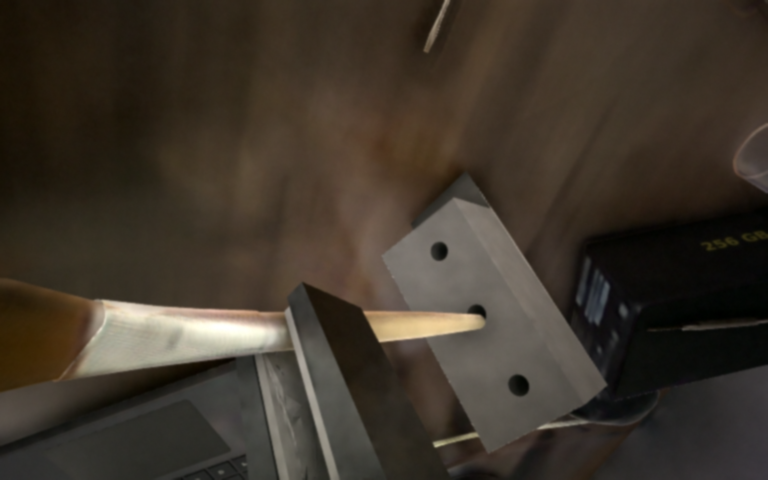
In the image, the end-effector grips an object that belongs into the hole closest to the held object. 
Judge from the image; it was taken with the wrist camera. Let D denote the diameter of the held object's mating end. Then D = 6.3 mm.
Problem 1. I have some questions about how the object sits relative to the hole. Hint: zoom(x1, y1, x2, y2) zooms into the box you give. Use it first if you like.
zoom(430, 280, 530, 380)
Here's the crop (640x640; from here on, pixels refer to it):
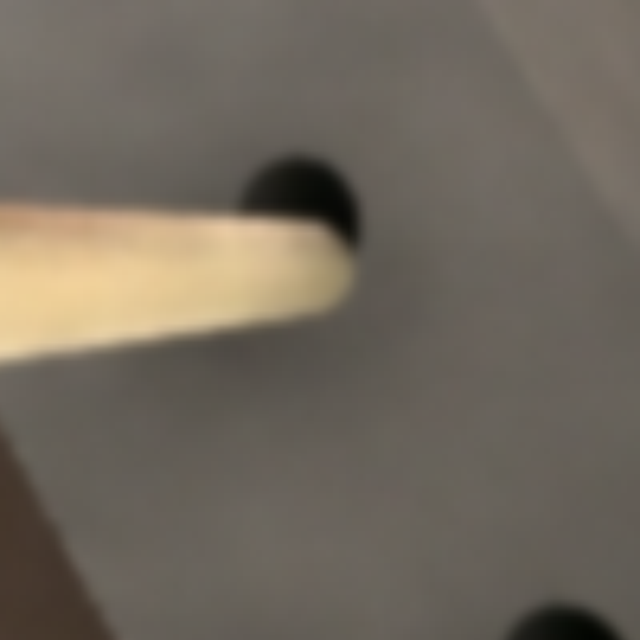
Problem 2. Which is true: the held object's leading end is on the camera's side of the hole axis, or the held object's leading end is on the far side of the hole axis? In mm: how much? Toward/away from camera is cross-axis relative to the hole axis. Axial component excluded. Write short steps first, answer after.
Leading end at (320, 266), hole at (298, 222)
Gap along the axis ≈ 6.8 mm
Pushed straight in, it lands at (363, 259)
Its miss has a component of 57.4 px towards the camera
Scale that way ≈ 14.59 px/mm
Offset = 57.4 / 14.59 = 3.9 mm
Answer: camera's side, 3.9 mm
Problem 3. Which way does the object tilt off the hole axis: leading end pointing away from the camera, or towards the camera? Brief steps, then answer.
Leading end at (320, 266)
30 mm back along its center line: (147, 275)
If it were straight, that would be at (97, 302)
The difference has a component of 51.9 px towards the camera
At about 16.63 px/mm, that's 51.9 / 16.63 = 3.1 mm
Its tail end leans asin(3.1 / 30) = 6° that way, so its leading end points away from the camera
Answer: away
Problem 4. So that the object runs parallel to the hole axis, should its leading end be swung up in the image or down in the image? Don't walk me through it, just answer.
up
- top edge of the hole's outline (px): (287, 156)
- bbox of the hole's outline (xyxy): [238, 156, 360, 287]
